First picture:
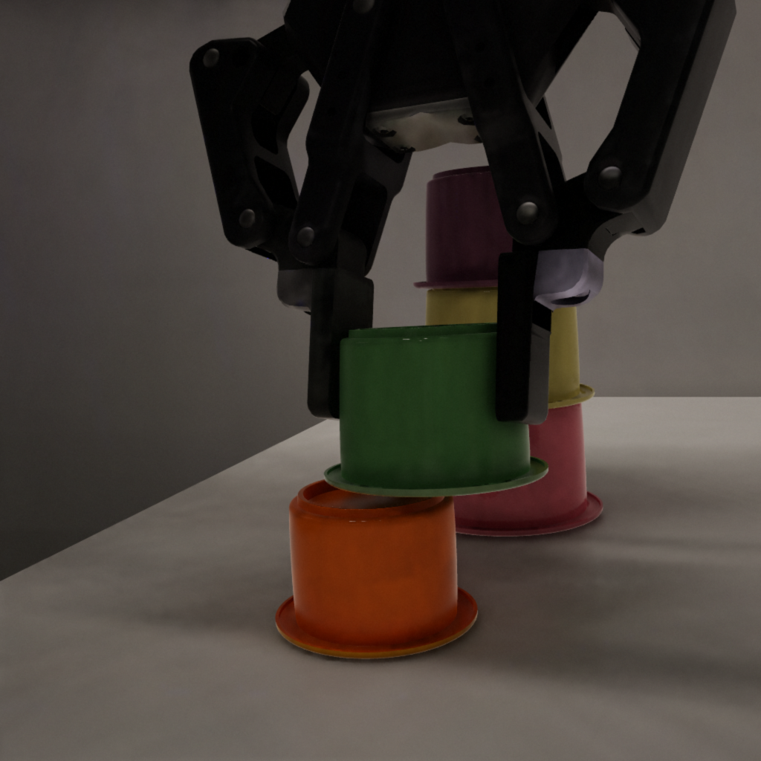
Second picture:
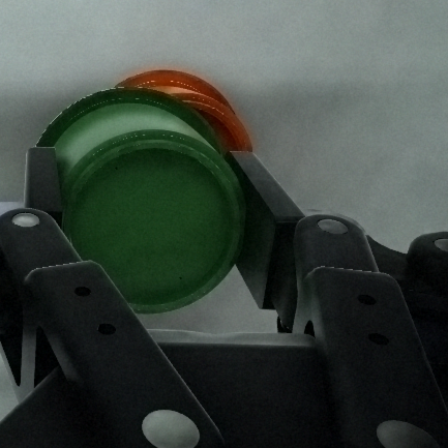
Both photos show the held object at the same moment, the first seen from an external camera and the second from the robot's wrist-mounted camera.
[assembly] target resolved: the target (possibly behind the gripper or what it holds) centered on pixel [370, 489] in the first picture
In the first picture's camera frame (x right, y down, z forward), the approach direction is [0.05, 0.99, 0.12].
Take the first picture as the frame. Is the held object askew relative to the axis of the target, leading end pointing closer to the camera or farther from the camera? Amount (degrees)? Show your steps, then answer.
If it were straight, the held object would be seen about 77° from end-on
It's seen about 80° from end-on
Its rear end leans 80 - 77 = 3° farther from the camera, so its leading end points closer to the camera
Final answer: Closer, 3°
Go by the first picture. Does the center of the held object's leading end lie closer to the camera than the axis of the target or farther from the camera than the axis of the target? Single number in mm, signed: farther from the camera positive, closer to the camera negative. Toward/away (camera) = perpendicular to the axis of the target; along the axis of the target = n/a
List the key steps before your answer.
The first picture: leading end at [435, 475], target at [370, 489]
The second picture: leading end at [126, 185], target at [182, 167]
Let g be the gap along the axis, d the offset away from the first picture's camera, and s the offset to the right in the first picture
s ≈ 16.2 mm
In the first picture it looks 2.5 mm out along the axis: 0.97 g + 0.24 d - 0.01 s = 2.5
In the second picture it looks -7.7 mm out along the axis: 0.27 g + 0.87 d - 0.42 s = -7.7
Solving: g = 3.2 mm, d = -2.0 mm
Final answer: -2.0
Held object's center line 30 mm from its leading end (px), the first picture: [430, 354]
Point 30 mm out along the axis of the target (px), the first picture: [365, 370]
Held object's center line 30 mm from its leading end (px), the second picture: [146, 219]
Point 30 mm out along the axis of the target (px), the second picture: [209, 190]
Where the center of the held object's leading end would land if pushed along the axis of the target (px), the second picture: [124, 183]
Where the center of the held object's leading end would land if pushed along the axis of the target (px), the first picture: [436, 488]
